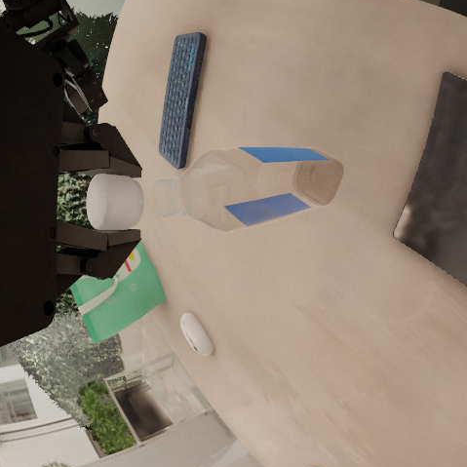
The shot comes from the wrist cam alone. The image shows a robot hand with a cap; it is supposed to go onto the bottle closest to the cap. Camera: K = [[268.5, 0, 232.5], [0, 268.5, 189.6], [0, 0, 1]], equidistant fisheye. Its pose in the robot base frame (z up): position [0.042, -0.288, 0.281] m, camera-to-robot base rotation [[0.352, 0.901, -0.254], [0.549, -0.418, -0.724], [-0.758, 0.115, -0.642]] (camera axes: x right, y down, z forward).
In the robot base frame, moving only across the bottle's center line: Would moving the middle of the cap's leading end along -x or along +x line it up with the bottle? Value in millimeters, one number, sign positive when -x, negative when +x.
3.0
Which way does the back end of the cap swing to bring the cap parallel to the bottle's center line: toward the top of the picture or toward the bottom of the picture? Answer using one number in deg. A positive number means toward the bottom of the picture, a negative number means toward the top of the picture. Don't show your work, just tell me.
9
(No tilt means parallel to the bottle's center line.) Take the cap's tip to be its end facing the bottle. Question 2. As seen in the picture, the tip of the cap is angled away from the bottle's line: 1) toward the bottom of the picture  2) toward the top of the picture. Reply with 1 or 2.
1
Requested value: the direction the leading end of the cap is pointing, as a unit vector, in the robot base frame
[0.07, -0.28, -0.96]
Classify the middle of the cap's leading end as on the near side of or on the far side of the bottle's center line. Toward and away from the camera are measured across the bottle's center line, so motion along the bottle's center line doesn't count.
Near side
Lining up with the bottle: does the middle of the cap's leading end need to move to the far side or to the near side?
Far side
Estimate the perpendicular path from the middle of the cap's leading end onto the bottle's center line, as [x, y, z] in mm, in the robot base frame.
[-3.0, -7.4, 0.0]
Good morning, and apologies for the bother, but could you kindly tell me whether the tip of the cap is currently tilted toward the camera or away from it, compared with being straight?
Away
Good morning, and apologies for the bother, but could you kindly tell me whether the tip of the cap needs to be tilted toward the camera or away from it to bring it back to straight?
Toward
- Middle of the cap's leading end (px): [131, 203]
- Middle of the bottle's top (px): [161, 198]
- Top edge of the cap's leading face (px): [131, 179]
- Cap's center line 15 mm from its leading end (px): [110, 202]
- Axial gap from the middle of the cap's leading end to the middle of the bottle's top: 24.5 mm
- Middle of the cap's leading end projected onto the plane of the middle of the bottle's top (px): [166, 198]
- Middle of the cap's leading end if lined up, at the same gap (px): [127, 203]
